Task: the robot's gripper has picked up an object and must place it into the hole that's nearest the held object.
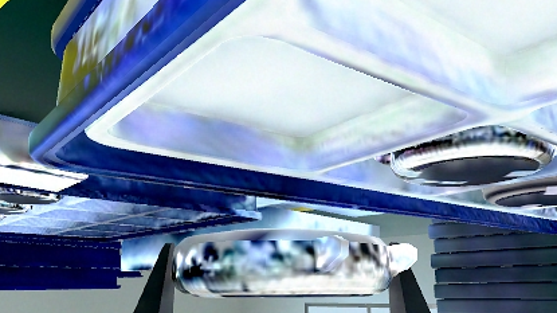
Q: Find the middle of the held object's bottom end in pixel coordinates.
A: (283,236)
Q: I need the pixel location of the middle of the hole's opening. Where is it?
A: (284,127)
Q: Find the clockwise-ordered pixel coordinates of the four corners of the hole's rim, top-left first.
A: (100,135), (241,29), (482,118), (304,171)
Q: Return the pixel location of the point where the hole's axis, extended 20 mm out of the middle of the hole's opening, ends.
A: (285,217)
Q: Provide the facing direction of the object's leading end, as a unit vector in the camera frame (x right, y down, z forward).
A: [0.00, -0.98, 0.21]
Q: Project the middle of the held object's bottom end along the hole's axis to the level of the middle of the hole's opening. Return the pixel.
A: (282,130)
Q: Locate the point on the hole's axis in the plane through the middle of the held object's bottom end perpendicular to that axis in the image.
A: (285,235)
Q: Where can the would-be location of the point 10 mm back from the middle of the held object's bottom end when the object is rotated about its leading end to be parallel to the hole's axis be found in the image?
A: (283,283)
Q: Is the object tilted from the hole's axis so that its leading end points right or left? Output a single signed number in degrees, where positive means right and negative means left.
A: +1
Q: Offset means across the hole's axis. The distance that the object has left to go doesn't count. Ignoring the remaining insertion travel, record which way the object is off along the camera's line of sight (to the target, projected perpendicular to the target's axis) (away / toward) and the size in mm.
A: Away, 2.4 mm
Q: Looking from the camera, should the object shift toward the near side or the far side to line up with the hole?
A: Near side
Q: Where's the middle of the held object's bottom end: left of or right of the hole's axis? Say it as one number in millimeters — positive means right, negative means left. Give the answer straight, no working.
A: -0.5
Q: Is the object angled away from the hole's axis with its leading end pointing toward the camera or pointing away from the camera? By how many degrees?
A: 0°
